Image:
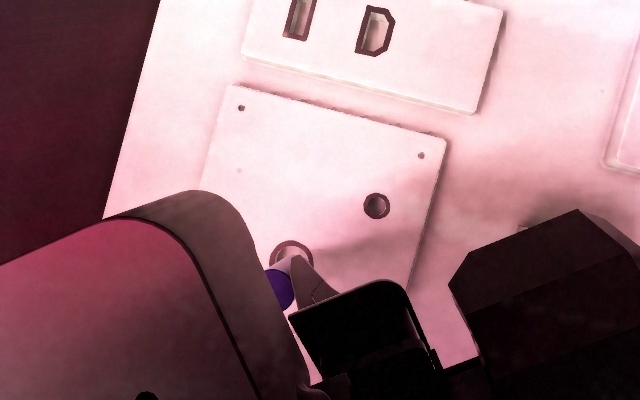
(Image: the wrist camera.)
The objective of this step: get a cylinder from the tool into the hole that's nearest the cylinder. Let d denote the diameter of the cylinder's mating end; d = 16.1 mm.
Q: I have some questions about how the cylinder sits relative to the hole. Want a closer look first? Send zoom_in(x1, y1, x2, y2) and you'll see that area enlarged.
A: zoom_in(250, 200, 350, 300)
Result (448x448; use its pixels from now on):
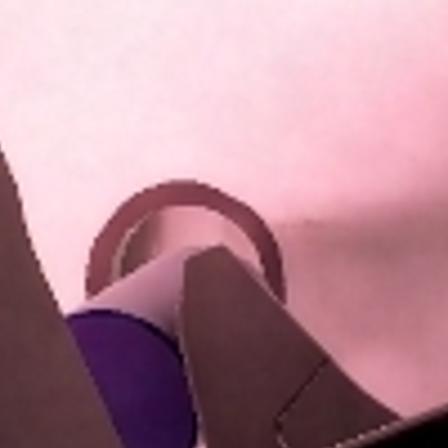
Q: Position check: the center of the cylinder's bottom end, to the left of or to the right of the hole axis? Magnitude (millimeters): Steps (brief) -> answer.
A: Leading end at (201, 324), hole at (185, 284)
Gap along the axis ≈ 17.1 mm
Pushed straight in, it lands at (225, 302)
Its miss has a component of 39.8 px to the right
Scale that way ≈ 9.16 px/mm
Offset = 39.8 / 9.16 = 4.3 mm
=> 4.3 mm right
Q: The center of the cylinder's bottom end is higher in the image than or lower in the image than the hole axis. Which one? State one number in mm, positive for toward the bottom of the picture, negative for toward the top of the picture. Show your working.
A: Leading end at (201, 324), hole at (185, 284)
Gap along the axis ≈ 17.1 mm
Pushed straight in, it lands at (225, 302)
Its miss has a component of 17.8 px toward the bottom of the picture
Scale that way ≈ 9.25 px/mm
Offset = 17.8 / 9.25 = 1.9 mm
=> +1.9
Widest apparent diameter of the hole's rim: 159 px
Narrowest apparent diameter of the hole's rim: 154 px
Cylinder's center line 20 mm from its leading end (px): (165, 353)
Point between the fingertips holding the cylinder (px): (115, 345)
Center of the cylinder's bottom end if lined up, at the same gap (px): (159, 304)
